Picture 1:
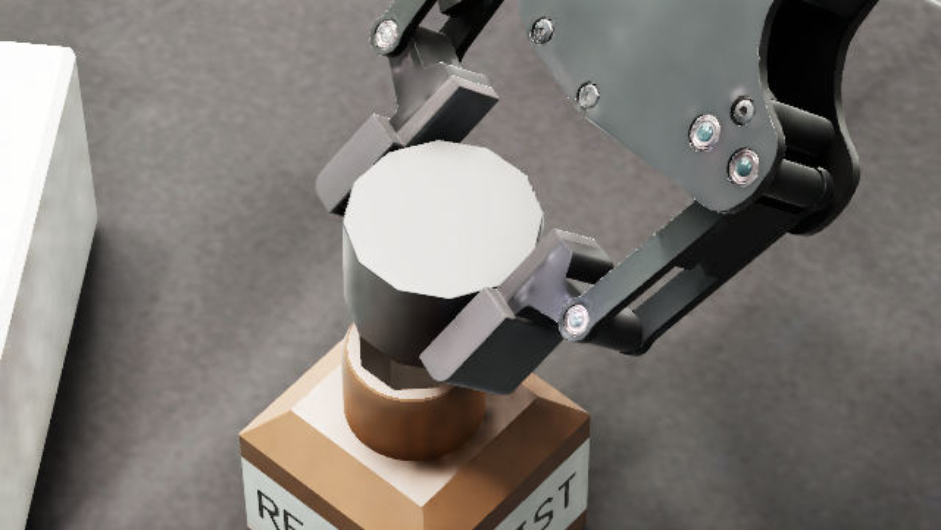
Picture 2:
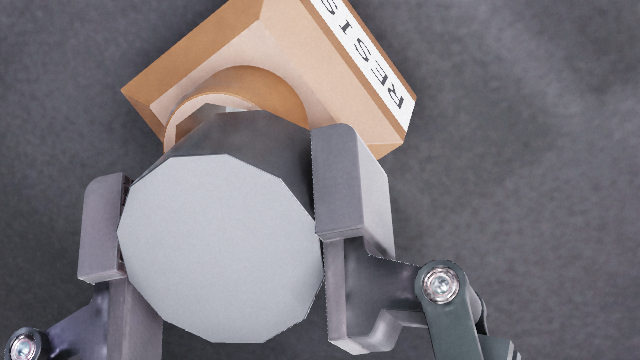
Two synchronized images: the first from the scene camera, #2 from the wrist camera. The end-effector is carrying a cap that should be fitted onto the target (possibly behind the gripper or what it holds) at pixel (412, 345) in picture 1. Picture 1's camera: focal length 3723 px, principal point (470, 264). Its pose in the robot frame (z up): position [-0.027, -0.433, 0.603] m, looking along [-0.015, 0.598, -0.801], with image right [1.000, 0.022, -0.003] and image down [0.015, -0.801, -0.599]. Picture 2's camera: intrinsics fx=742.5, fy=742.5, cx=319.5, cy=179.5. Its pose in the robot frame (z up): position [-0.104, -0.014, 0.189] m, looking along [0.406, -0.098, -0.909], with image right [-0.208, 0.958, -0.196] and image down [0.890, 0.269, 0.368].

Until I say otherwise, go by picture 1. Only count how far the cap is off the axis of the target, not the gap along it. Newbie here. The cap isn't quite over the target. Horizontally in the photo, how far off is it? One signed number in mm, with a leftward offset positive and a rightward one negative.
-5 mm

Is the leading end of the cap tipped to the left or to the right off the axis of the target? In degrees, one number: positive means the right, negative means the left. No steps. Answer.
-1.1

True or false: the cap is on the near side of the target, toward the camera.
False

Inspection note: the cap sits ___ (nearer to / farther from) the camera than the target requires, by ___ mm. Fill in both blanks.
Farther from, 9 mm

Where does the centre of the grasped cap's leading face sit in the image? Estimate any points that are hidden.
(442, 292)

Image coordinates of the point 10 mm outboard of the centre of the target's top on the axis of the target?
(412, 312)

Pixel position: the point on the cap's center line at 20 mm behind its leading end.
(443, 224)

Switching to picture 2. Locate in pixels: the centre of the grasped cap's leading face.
(256, 197)

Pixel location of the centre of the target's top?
(222, 153)

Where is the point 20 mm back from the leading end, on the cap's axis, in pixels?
(222, 248)

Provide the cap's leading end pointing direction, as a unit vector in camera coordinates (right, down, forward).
[0.20, -0.39, 0.90]

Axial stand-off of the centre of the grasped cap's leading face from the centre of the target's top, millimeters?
4 mm

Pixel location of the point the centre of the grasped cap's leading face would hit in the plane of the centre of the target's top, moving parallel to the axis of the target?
(261, 189)

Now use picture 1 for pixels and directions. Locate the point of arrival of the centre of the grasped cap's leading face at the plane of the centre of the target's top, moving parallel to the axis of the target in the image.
(442, 305)
